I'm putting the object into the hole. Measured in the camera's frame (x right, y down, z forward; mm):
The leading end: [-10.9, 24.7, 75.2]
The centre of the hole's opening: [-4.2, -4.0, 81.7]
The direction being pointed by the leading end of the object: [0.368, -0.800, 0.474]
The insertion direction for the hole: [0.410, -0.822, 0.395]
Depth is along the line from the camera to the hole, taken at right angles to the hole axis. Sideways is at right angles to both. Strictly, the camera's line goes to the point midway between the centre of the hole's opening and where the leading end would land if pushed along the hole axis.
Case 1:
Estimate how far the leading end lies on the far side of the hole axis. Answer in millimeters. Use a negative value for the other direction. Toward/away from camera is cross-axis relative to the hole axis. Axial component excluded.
5
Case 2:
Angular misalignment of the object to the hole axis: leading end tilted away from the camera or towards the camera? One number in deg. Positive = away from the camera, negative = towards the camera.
5
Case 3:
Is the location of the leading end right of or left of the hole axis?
Right
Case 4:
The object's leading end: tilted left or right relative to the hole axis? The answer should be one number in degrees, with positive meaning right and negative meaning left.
-1
